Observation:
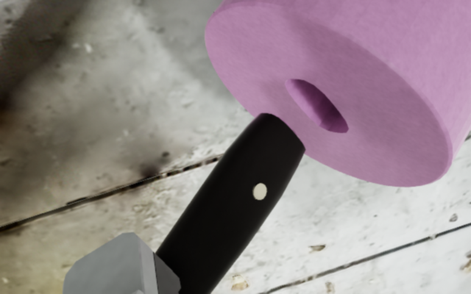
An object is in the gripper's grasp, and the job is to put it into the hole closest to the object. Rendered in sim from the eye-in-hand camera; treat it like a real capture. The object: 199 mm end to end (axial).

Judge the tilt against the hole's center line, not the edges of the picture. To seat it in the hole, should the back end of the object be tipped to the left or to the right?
right
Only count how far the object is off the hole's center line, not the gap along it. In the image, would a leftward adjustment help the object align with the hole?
No
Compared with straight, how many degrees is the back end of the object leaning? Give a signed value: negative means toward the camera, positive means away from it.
-5°
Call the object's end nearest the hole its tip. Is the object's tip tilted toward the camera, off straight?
No.
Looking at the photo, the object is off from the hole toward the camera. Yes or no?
No
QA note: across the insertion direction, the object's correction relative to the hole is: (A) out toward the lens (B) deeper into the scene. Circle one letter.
A
